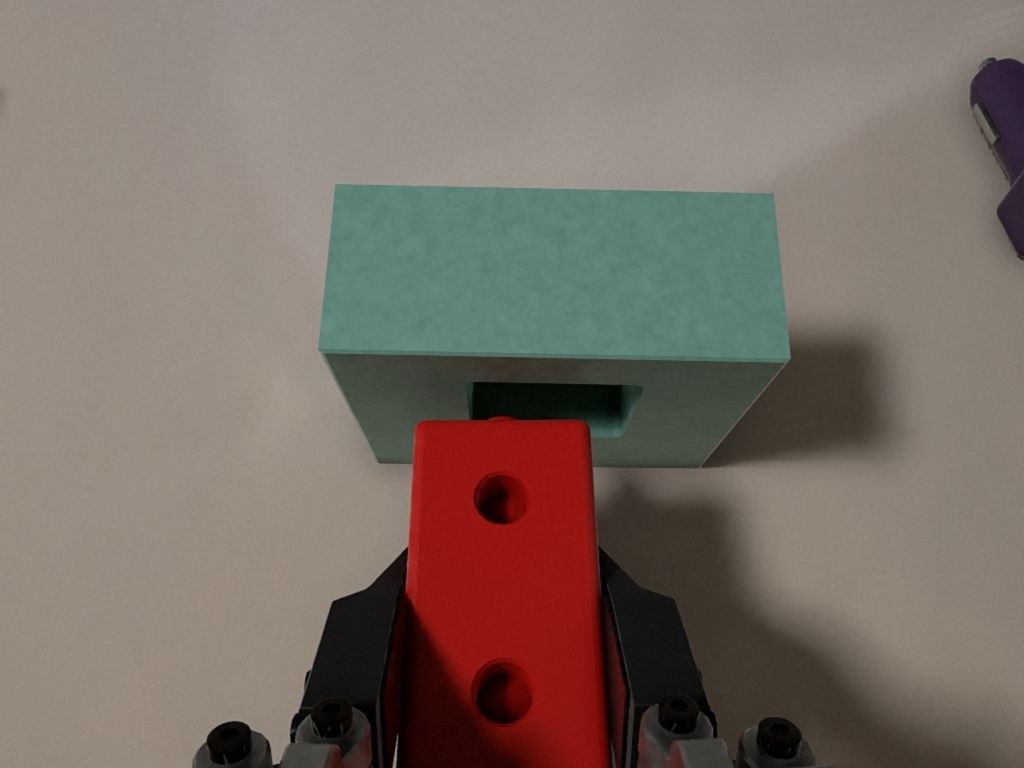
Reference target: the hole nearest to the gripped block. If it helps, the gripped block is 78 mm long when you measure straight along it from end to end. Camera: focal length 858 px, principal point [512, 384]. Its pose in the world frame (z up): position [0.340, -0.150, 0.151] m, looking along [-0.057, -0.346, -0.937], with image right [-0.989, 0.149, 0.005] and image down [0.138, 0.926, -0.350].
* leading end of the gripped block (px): [502, 422]
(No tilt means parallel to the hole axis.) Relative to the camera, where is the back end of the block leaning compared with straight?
Toward the camera
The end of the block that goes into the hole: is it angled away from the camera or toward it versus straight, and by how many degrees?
Away from the camera, 11°
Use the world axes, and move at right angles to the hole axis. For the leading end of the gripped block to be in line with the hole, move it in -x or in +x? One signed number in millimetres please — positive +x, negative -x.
-10.7
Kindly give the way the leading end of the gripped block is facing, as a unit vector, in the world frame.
[-0.14, -0.97, -0.19]
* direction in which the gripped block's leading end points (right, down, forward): [-0.01, -0.85, 0.52]
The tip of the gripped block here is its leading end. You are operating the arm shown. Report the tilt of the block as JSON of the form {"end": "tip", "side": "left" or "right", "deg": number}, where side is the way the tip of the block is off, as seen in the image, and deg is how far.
{"end": "tip", "side": "left", "deg": 2}
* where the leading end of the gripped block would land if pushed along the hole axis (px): [502, 406]
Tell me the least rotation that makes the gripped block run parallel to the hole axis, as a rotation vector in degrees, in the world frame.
[-11, 2, -2]
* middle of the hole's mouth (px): [550, 412]
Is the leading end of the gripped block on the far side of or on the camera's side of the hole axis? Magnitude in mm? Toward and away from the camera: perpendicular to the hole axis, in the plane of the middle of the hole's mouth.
camera's side, 3.4 mm
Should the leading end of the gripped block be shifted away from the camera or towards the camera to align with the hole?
away
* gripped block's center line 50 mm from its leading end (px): [503, 652]
